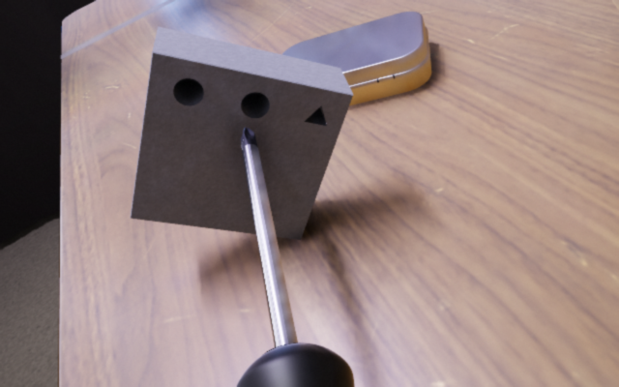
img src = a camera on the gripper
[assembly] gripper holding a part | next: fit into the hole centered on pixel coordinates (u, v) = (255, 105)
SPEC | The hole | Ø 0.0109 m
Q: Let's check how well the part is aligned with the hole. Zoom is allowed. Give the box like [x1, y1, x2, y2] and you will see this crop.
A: [200, 90, 300, 190]
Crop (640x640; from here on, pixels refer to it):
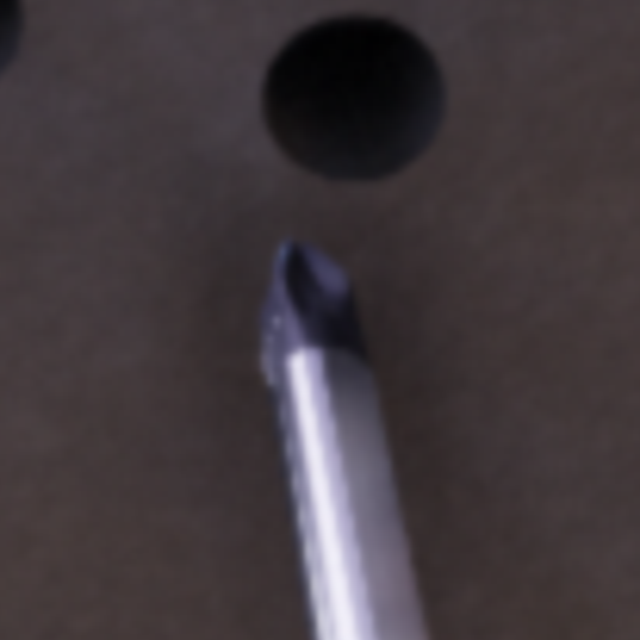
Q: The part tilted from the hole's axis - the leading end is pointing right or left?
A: left
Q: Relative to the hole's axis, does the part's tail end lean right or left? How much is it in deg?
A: right, 2 deg
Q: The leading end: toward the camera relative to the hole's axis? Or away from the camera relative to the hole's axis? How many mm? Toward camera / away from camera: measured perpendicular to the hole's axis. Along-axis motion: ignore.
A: away, 8.1 mm
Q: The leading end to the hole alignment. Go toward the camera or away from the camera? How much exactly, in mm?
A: toward, 8.1 mm
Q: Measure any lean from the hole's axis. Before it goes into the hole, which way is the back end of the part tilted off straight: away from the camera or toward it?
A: The back end is tilted 6° away from the camera.
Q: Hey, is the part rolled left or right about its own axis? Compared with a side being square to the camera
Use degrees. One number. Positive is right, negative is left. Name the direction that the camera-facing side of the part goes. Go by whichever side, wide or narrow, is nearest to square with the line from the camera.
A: +21
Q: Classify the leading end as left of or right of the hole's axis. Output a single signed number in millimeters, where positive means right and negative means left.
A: -4.6
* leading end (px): (295, 250)
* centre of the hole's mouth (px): (354, 100)
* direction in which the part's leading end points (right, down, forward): [-0.19, -0.66, 0.73]
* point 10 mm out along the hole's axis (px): (366, 179)
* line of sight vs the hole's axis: 27 deg
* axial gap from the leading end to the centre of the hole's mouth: 2.6 mm
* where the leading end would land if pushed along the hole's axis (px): (293, 228)
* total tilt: 6 deg
